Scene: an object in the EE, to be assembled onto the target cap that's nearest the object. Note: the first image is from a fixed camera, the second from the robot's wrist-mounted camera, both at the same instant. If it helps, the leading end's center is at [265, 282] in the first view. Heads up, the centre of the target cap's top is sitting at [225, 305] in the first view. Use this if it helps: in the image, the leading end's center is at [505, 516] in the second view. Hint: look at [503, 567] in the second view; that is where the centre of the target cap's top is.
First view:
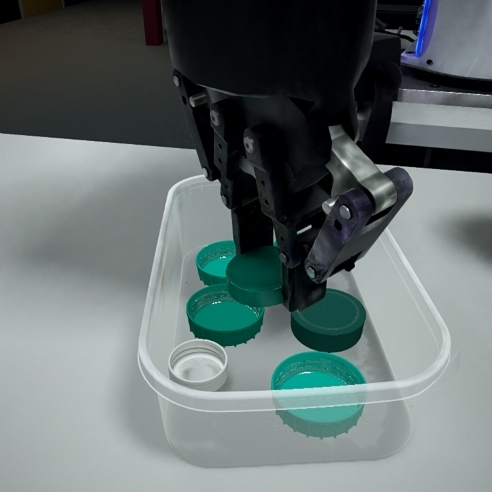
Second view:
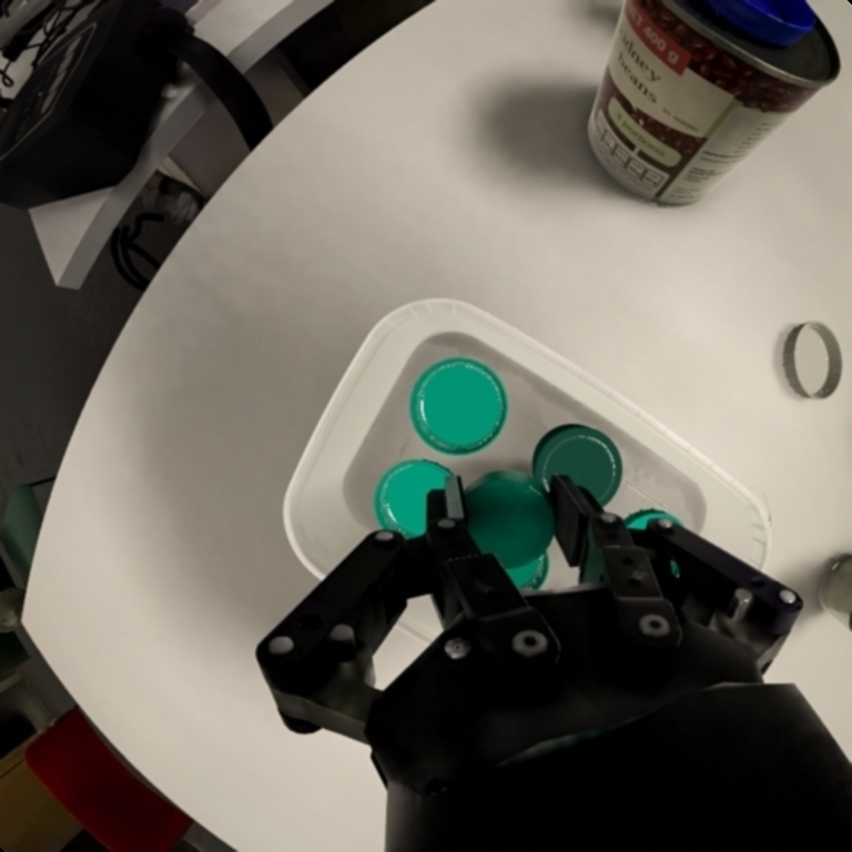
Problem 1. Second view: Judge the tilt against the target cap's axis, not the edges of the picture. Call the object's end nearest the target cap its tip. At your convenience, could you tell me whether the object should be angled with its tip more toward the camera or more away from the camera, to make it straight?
Away
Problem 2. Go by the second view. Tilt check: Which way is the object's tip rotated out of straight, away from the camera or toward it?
The tip is rotated 8° toward the camera.
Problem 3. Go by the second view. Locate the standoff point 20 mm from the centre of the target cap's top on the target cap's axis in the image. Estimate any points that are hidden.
[503, 588]
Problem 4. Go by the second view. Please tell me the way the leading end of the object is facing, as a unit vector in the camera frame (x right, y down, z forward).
[0.19, -0.23, 0.95]
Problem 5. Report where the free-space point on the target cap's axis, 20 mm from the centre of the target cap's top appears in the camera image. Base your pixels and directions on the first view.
[224, 273]
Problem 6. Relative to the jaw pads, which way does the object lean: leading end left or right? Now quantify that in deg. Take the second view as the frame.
right, 11 degrees
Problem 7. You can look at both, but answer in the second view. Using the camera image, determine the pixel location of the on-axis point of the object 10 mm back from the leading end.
[504, 527]
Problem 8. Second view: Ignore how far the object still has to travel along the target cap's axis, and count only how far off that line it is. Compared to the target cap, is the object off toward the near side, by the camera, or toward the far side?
Toward the near side, 25.9 mm.
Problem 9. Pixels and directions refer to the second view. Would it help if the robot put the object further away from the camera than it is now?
Yes
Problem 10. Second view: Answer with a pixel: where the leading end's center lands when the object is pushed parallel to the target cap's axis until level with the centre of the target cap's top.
[505, 513]
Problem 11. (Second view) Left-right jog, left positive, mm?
1.0 mm
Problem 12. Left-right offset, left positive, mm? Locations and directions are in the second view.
-1.0 mm
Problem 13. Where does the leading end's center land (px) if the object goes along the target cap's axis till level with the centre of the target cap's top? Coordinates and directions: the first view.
[265, 288]
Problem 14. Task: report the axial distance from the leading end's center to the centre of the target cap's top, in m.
0.0044 m
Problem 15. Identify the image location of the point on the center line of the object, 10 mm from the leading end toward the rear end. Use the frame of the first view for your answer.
[263, 267]
